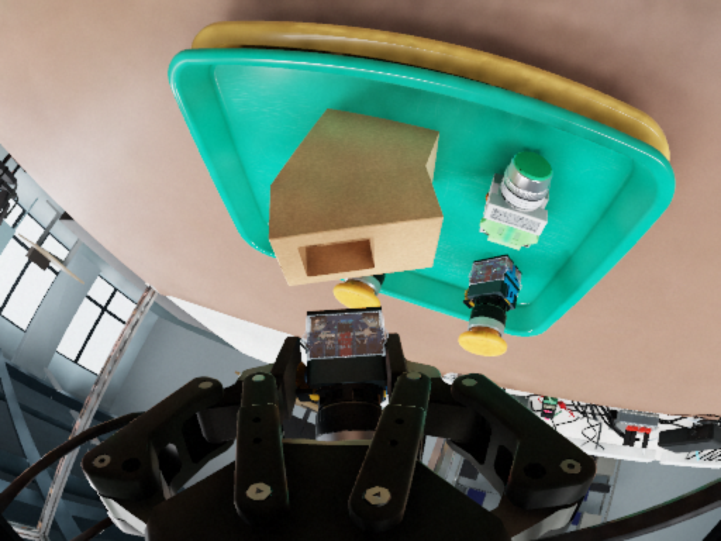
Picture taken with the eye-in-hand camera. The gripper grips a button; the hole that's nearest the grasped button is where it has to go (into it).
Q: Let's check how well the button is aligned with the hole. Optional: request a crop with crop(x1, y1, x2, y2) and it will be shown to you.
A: crop(170, 140, 510, 480)
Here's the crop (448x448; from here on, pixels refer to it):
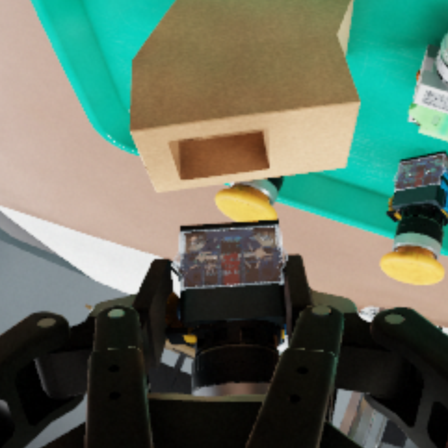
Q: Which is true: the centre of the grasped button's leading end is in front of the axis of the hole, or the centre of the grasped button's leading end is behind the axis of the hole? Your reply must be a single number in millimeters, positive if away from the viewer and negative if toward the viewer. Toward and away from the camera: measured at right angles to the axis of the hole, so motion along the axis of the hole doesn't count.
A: 2
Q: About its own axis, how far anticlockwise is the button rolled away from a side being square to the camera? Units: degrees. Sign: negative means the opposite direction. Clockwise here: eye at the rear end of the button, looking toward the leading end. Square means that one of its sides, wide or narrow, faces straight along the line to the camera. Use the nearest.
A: 3
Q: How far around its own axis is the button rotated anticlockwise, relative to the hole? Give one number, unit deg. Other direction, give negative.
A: -1
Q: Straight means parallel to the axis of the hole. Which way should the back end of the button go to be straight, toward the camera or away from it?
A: Away from the camera, by 9°.
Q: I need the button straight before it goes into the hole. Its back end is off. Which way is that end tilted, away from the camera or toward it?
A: Toward the camera.
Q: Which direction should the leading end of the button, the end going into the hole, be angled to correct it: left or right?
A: left
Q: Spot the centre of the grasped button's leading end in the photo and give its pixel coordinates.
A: (232, 243)
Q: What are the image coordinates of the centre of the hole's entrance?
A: (221, 156)
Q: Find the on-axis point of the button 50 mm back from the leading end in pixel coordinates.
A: (238, 373)
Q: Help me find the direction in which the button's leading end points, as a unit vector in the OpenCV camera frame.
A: [-0.06, -0.77, 0.64]
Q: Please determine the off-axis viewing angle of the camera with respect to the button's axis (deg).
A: 59°
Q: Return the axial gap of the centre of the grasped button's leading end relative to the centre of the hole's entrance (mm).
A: 38 mm
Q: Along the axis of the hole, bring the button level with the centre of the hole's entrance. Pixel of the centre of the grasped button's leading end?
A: (221, 158)
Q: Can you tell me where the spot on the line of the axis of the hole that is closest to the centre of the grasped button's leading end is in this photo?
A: (231, 241)
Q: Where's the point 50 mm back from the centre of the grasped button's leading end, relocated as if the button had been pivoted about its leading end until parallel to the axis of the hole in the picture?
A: (249, 377)
